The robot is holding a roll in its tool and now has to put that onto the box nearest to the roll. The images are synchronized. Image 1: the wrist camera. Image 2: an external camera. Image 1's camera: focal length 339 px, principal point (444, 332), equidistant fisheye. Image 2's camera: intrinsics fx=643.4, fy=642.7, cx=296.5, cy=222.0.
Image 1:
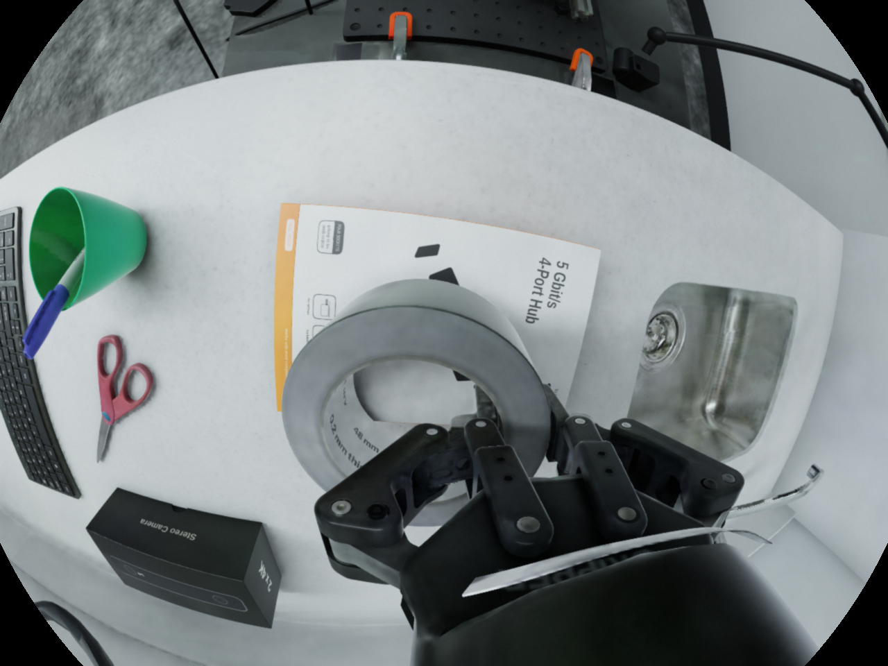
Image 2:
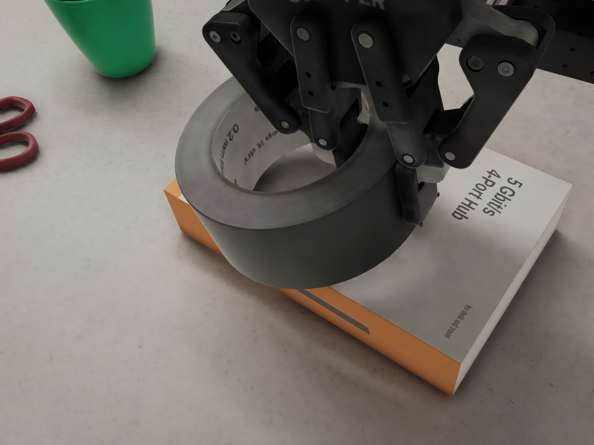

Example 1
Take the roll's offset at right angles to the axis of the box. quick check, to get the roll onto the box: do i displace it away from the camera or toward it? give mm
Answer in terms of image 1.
toward the camera, 21.2 mm
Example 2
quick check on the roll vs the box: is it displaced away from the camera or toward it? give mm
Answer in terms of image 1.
away from the camera, 21.2 mm
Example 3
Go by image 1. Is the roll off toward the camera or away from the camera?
away from the camera
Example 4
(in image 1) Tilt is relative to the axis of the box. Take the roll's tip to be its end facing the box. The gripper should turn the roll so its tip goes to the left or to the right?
So the tip goes to the left.
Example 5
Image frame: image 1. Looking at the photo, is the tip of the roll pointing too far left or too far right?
It's pointing too far right.
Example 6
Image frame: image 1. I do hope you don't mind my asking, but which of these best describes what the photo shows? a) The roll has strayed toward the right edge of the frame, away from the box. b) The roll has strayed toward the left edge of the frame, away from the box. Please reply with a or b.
b
